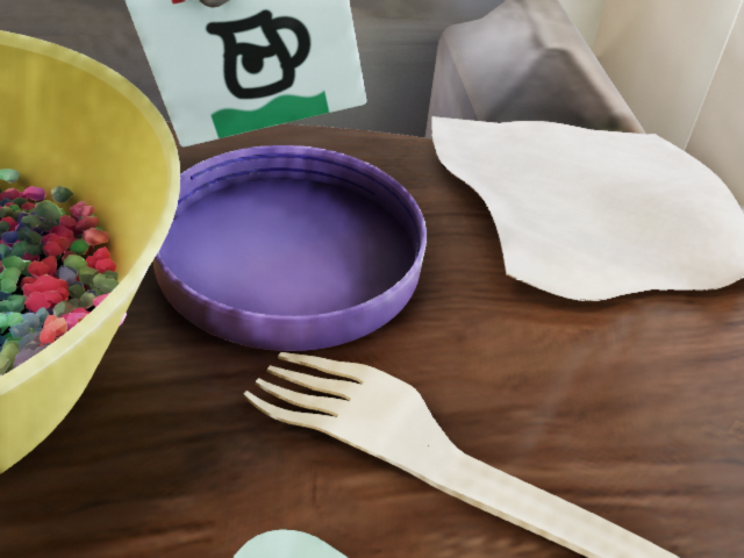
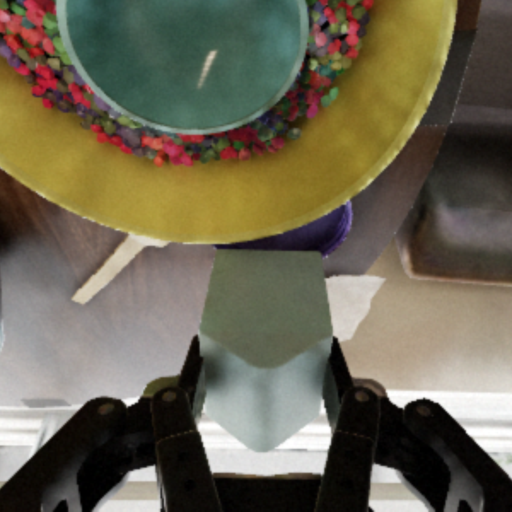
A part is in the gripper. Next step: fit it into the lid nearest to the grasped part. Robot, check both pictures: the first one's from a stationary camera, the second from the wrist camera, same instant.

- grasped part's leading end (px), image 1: [265, 78]
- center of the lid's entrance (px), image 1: [289, 221]
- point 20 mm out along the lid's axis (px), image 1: [290, 172]
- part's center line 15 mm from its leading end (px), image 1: [251, 31]
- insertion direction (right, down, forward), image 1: [-0.08, 0.74, 0.67]
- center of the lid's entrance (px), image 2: [276, 223]
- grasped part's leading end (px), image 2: [267, 290]
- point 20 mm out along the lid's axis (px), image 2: [277, 247]
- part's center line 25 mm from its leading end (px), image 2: [266, 325]
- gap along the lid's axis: 58 mm
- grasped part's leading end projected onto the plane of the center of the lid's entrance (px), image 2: [267, 213]
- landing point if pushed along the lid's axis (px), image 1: [266, 234]
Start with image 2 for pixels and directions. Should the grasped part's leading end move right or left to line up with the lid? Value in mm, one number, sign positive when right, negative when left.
6
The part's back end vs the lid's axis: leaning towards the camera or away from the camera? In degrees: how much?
13.5° towards
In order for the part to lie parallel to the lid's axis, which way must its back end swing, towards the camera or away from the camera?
away
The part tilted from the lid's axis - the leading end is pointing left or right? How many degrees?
0.5° right
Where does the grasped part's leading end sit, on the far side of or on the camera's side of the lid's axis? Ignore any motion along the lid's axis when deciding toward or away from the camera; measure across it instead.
camera's side
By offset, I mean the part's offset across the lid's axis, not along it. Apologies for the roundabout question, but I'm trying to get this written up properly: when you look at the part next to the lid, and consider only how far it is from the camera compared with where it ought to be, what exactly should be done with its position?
Move it farther from the camera
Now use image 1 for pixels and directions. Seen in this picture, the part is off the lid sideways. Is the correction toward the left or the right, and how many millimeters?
Toward the right, 8 mm
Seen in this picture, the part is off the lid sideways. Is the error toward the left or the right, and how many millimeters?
Toward the left, 8 mm
